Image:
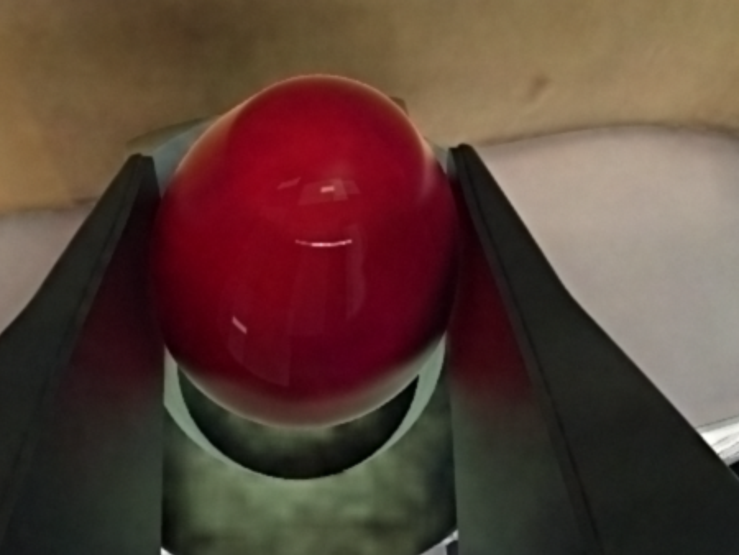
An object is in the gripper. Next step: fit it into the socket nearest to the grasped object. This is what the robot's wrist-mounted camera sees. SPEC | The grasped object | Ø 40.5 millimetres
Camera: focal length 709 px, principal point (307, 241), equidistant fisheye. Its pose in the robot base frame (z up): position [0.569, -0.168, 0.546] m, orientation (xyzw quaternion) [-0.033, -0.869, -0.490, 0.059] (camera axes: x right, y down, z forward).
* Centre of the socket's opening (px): (295, 327)
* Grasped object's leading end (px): (298, 290)
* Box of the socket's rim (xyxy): [146, 189, 445, 478]
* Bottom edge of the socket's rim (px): (294, 480)
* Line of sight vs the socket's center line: 12°
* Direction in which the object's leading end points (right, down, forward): [-0.08, 0.40, 0.91]

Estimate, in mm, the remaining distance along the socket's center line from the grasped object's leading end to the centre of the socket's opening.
Unclear from nearly end-on: roughly 1 to 13 mm. A side view would help.
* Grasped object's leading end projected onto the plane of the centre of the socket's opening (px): (299, 298)
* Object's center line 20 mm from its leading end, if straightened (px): (296, 243)

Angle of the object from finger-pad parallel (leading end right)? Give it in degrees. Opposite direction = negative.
-7

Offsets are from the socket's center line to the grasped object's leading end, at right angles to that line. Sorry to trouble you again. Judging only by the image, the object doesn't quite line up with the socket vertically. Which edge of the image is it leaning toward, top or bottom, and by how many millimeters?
Top, 4 mm

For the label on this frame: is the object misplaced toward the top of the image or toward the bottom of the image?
Top

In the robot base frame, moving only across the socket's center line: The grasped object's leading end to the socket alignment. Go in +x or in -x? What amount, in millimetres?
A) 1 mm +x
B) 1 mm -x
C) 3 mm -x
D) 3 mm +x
A

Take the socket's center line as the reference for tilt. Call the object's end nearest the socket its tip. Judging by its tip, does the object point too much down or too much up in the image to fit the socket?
down

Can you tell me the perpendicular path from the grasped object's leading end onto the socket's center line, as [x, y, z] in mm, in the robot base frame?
[1.2, 0.9, 4.0]
